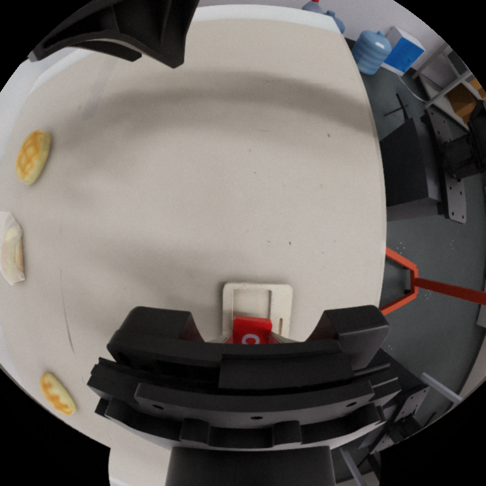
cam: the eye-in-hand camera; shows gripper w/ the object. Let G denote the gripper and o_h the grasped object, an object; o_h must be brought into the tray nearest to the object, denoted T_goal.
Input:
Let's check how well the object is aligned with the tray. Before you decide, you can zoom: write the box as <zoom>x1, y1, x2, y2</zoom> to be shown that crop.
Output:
<zoom>200, 240, 330, 370</zoom>
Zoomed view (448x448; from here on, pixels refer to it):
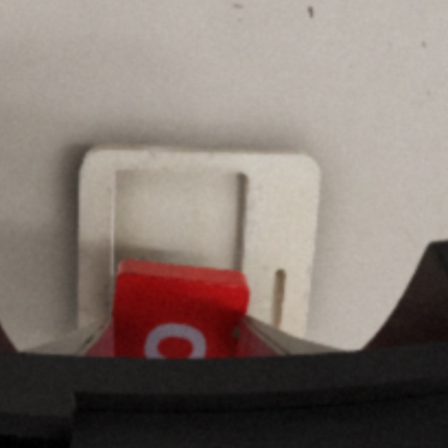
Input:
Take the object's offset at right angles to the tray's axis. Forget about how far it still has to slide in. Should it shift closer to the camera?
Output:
Yes
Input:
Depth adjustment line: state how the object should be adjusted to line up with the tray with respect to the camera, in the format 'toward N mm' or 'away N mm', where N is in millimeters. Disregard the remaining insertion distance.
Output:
toward 2.7 mm
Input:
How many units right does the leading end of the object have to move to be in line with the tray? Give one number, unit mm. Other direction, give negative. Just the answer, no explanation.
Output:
0.4
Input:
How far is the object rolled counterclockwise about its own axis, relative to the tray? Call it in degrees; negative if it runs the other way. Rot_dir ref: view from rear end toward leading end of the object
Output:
-5
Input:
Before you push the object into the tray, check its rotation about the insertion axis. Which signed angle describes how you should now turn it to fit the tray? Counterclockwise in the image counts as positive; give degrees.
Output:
+5°
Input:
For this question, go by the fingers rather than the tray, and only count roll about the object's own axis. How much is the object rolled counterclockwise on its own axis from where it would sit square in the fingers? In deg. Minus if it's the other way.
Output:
-7
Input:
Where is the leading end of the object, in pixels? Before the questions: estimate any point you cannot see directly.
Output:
(175, 321)
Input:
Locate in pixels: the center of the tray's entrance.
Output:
(175, 295)
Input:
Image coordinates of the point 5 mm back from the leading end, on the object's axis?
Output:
(175, 330)
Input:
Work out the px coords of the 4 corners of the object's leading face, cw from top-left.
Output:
(119, 256), (247, 270), (227, 378), (106, 366)
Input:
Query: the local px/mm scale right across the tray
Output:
3.8
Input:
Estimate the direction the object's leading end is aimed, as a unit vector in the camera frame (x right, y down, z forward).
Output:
[0.03, -0.01, 1.00]
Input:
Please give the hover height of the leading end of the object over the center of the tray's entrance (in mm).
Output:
10.2 mm
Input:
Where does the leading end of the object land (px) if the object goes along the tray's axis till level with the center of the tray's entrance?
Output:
(174, 304)
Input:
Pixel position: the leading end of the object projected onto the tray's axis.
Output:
(176, 312)
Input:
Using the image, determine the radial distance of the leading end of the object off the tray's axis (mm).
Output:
2.7 mm
